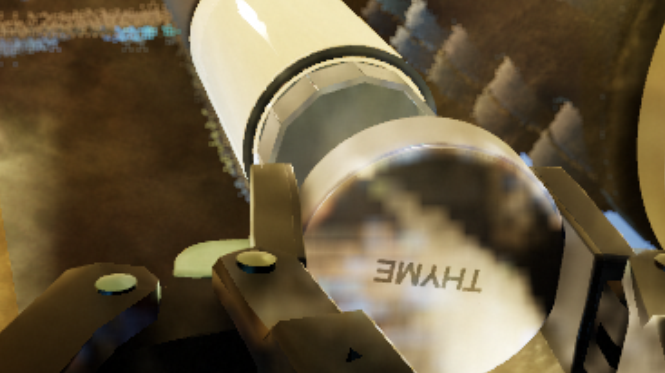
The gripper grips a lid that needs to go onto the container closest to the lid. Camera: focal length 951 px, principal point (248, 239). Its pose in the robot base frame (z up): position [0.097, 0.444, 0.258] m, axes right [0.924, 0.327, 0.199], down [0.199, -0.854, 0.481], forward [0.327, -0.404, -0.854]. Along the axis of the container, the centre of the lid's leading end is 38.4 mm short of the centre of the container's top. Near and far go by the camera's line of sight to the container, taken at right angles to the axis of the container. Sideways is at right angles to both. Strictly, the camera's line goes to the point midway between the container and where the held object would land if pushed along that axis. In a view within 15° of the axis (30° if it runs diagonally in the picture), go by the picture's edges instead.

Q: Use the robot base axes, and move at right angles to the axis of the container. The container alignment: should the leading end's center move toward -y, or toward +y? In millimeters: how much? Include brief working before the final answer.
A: Move to the right ≈ -0.4 mm, along [0.58, 0.81, 0.00]
Move away from the viewer ≈ 4.0 mm, along [0.81, -0.58, 0.00]
y: -0.4 × 0.81 + 4.0 × -0.58 = -2.6 mm
=> 2.6 mm -y
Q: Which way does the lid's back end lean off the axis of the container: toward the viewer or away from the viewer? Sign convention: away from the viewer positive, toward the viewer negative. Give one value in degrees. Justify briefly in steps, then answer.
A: Leading end at (413, 240)
10 mm back along its center line: (426, 267)
If it were straight, that would be at (435, 270)
The difference has a component of 7.6 px toward the viewer
At about 5.02 px/mm, that's 7.6 / 5.02 = 1.5 mm
Its back end leans asin(1.5 / 10) = 9° that way, so its leading end points away from the viewer
=> -9
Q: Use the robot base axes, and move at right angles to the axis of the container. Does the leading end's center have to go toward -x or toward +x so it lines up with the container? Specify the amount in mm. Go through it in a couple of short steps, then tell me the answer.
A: Move to the right ≈ -0.4 mm, along [0.58, 0.81, 0.00]
Move away from the viewer ≈ 4.0 mm, along [0.81, -0.58, 0.00]
x: -0.4 × 0.58 + 4.0 × 0.81 = 3.0 mm
=> 3.0 mm +x
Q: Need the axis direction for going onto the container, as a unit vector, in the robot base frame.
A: [0.00, 0.00, -1.00]
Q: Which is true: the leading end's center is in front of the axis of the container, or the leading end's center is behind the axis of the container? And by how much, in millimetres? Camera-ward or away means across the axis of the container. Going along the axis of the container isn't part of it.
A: 4.0 mm in front
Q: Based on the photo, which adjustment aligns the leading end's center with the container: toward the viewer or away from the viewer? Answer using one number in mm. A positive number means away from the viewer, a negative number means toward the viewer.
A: 4.0
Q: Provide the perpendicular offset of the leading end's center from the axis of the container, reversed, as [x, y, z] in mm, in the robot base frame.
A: [3.1, -2.7, 0.0]
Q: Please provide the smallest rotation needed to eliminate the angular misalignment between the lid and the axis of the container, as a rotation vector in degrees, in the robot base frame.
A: [1, 10, 0]
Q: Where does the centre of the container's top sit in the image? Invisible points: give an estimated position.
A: (356, 163)
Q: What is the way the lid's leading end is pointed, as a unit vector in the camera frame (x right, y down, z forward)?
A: [-0.03, -0.43, 0.90]
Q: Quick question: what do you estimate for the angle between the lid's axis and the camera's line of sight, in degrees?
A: 28
